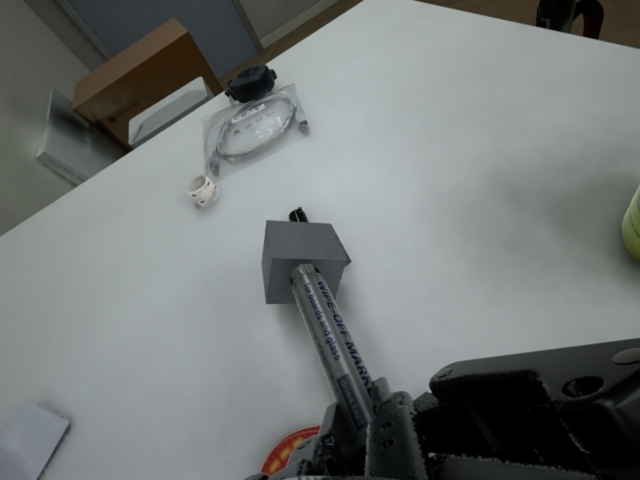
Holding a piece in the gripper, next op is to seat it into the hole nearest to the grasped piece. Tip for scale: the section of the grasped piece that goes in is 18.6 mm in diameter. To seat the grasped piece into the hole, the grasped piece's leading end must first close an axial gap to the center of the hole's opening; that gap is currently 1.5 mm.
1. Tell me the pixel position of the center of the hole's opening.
x=305, y=278

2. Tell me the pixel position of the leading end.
x=299, y=264

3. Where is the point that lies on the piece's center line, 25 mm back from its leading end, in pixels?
x=314, y=298

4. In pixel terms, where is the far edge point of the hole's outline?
x=308, y=289

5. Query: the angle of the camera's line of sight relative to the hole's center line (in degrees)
42°

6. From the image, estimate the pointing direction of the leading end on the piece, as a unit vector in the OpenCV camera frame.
[-0.35, -0.67, 0.65]

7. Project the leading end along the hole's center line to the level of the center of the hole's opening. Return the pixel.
x=299, y=263

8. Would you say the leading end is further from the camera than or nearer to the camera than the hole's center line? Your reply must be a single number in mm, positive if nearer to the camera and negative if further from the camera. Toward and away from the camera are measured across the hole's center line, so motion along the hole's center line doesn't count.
13

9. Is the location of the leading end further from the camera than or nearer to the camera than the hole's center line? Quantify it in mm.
Nearer, 13 mm

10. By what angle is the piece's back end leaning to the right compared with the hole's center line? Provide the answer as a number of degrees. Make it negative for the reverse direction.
7

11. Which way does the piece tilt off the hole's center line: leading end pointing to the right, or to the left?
Left

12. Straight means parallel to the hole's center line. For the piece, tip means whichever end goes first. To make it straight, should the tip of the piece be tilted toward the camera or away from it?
The tip should be tilted 12° away from the camera.

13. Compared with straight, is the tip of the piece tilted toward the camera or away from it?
The tip is tilted 12° toward the camera.
